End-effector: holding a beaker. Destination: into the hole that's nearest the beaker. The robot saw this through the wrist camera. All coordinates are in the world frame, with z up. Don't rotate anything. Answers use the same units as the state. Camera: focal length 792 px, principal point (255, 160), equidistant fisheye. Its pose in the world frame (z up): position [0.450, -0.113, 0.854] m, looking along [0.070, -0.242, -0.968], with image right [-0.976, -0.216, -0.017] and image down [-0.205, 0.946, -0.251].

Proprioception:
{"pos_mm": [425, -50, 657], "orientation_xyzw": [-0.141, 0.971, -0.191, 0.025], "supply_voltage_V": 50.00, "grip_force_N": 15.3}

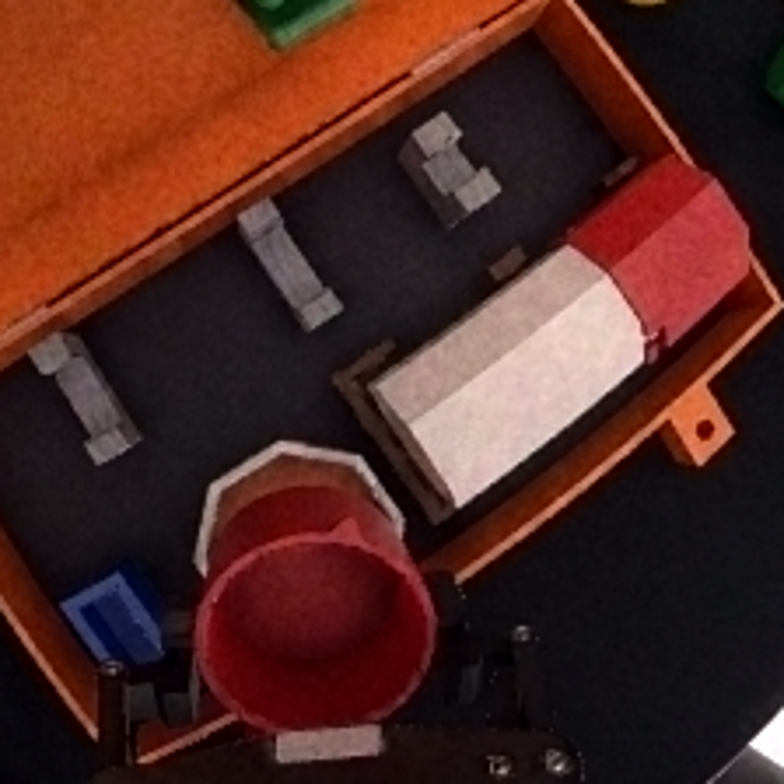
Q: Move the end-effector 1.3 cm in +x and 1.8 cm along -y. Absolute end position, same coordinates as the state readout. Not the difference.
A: [438, -68, 657]
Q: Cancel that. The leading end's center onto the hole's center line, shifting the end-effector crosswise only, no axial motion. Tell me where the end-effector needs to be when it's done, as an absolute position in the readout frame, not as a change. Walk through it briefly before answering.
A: Now at [425, -50, 657]
Move by [1, 0, 0]
x: 425 + 1 = 426
y: -50 + 0 = -50
z: 657 + 0 = 657
=> [426, -50, 657]
